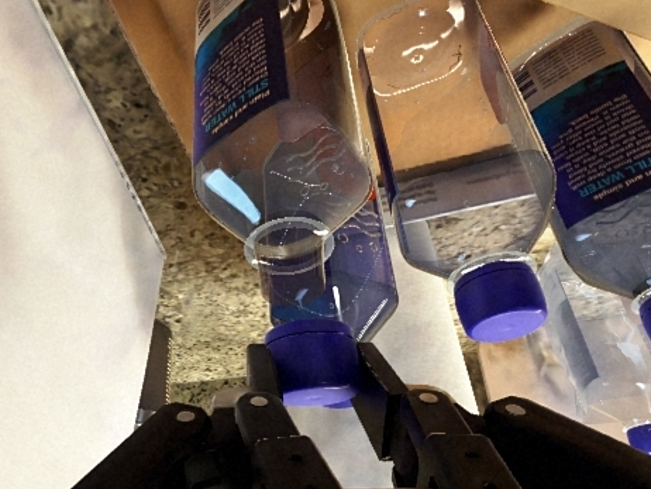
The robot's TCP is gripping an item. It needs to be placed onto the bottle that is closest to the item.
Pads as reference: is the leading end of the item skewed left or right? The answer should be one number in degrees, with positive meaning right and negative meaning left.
-1
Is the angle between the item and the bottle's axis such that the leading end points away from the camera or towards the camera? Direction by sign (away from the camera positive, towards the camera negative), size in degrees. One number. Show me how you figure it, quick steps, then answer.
If it were straight, the item would be seen about 62° from end-on
It's seen about 70° from end-on
Its tail end leans 70 - 62 = 8° away from the camera, so its leading end points towards the camera
=> -8
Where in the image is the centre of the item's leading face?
[307, 334]
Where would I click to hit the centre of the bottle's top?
[292, 290]
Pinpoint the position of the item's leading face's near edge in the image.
[306, 318]
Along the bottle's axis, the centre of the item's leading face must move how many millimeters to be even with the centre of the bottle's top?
18.1 mm
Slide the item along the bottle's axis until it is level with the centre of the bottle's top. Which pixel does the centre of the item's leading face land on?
[302, 288]
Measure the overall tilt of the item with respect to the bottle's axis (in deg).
8°
